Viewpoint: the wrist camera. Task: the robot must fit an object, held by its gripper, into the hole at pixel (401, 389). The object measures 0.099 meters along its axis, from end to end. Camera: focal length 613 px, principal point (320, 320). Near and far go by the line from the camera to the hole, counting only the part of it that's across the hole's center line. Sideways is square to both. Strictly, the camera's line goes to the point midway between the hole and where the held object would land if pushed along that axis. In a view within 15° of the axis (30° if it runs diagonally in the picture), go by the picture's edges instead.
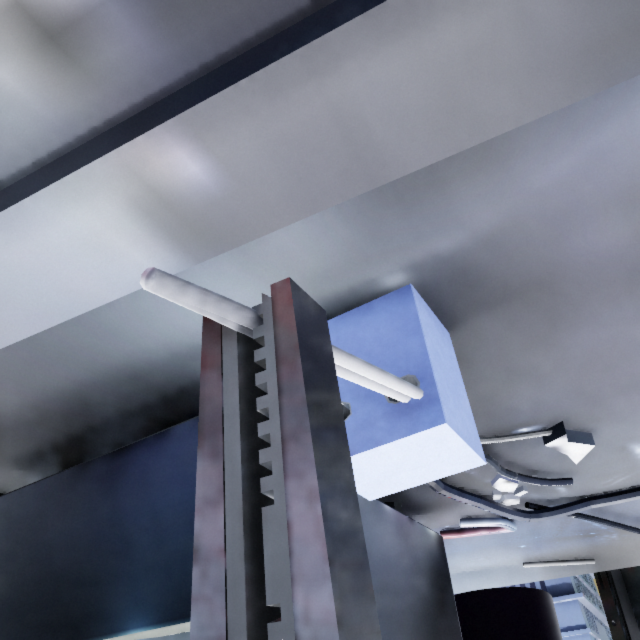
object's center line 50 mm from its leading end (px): (324, 356)
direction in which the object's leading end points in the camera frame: [0.47, 0.26, 0.84]
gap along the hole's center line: 0.007 m
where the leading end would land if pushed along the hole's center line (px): (423, 406)
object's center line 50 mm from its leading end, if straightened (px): (315, 300)

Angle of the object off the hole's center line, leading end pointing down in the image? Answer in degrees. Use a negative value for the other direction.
-8

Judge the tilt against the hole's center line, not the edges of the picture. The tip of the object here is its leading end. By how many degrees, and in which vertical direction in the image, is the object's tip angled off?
8° up

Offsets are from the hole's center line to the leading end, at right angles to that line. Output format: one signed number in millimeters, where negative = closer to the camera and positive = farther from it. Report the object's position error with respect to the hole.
-9

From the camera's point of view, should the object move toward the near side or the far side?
Toward the far side.

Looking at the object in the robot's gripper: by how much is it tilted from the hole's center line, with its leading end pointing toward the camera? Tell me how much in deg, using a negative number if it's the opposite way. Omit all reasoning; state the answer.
-13

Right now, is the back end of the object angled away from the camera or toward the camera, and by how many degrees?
Toward the camera, 13 degrees
